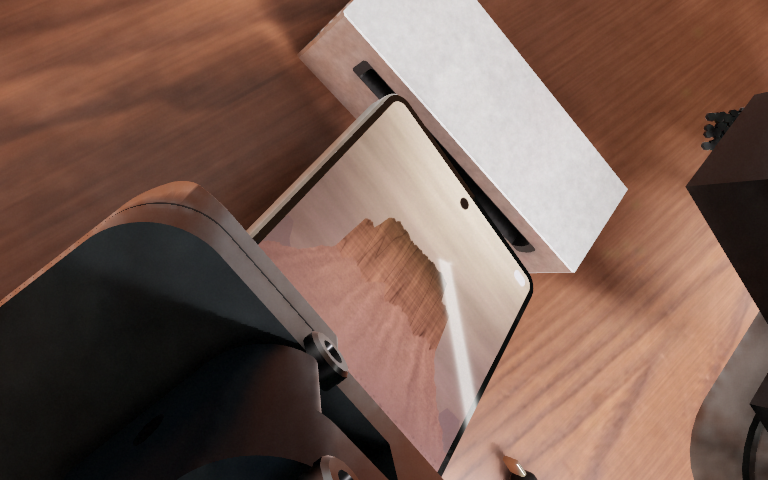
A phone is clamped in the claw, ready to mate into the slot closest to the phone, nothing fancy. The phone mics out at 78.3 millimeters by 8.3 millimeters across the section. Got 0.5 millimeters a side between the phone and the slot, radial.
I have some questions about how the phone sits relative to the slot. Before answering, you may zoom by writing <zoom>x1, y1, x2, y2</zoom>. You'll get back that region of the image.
<zoom>230, 0, 660, 430</zoom>
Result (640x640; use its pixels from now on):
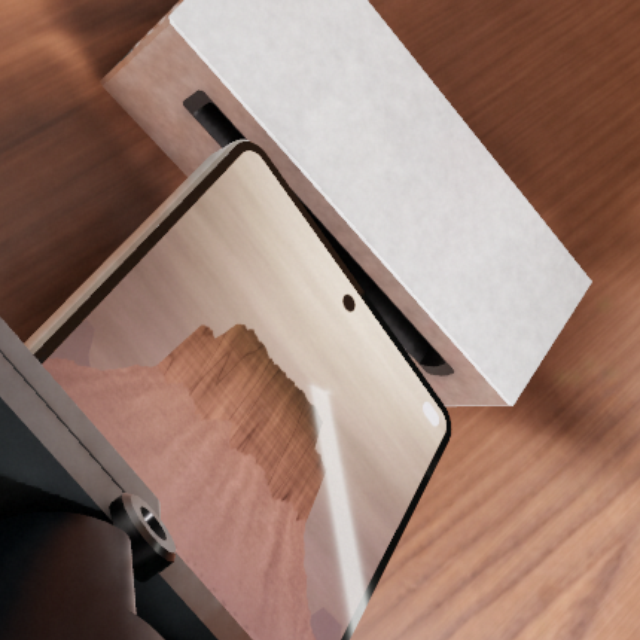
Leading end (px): (347, 289)
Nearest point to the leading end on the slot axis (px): (298, 278)

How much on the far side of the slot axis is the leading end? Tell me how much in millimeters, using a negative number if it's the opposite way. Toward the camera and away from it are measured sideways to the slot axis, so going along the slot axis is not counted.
-9.2

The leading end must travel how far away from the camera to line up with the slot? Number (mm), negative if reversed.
+9.2
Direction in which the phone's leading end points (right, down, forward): [0.48, -0.63, 0.61]
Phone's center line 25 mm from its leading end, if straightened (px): (278, 380)

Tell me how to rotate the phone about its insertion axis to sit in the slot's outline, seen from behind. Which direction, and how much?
Counterclockwise, 4 degrees

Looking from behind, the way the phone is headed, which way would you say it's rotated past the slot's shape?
Clockwise.

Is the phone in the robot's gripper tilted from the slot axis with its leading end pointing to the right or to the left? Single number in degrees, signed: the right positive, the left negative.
-1

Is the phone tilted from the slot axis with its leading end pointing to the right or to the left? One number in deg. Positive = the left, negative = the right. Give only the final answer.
+1

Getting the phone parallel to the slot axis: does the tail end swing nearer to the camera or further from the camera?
Further

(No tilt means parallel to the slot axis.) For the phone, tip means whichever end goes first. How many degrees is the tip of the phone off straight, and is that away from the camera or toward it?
18°, away from the camera
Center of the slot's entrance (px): (325, 244)

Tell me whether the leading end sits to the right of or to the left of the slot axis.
Right
